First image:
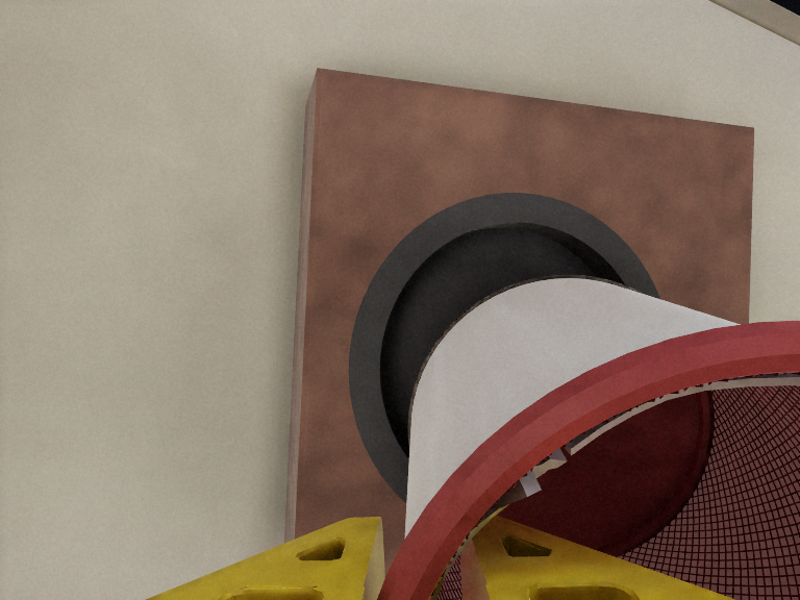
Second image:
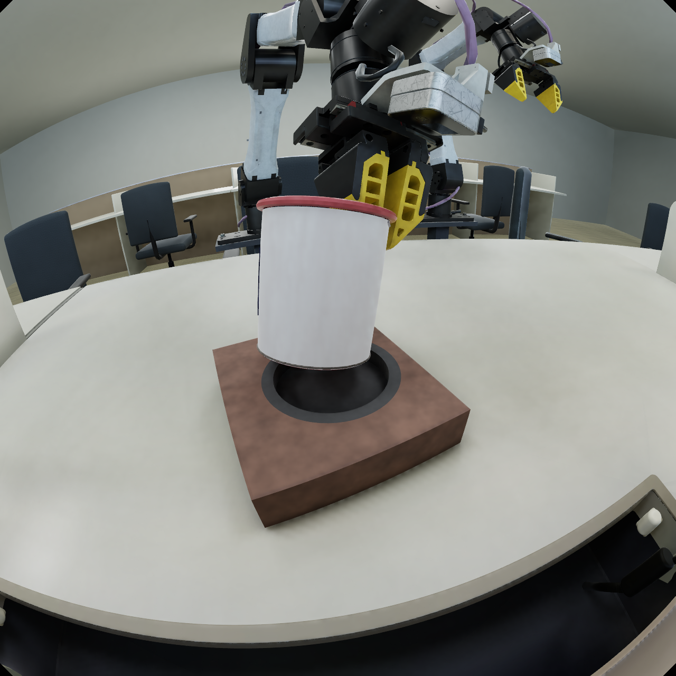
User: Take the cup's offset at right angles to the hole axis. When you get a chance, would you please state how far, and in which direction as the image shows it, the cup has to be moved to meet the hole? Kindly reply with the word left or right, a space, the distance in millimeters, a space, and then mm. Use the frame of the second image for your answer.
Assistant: right 10.6 mm
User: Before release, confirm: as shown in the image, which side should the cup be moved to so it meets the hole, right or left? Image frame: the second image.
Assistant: Right
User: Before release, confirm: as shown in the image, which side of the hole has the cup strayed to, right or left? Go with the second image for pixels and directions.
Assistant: Left
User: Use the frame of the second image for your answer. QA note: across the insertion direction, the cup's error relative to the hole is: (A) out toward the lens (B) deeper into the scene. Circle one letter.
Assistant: B
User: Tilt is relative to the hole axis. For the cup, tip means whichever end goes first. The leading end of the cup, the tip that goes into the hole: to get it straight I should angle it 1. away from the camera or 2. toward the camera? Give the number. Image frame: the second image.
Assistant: 1
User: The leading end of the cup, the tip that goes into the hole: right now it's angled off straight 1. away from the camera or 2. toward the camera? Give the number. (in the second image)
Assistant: 2
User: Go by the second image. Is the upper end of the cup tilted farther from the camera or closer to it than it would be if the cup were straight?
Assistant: farther
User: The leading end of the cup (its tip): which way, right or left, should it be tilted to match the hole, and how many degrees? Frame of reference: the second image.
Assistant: Right, 9°
